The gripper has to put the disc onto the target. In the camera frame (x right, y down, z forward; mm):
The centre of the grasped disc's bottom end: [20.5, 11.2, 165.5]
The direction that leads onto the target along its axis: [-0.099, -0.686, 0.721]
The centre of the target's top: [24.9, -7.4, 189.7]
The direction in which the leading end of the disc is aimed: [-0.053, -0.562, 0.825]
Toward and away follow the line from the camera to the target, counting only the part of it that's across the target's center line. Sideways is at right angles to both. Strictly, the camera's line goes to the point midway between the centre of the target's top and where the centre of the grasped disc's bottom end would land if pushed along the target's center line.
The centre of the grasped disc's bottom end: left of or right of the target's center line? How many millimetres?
Left, 6.2 mm
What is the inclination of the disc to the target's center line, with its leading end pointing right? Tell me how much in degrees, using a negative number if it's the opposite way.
0
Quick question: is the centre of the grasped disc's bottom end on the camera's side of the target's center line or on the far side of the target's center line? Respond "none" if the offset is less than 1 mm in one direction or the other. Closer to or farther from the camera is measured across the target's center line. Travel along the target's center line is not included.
Camera's side
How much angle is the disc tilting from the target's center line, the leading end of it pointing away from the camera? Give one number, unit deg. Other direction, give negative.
10
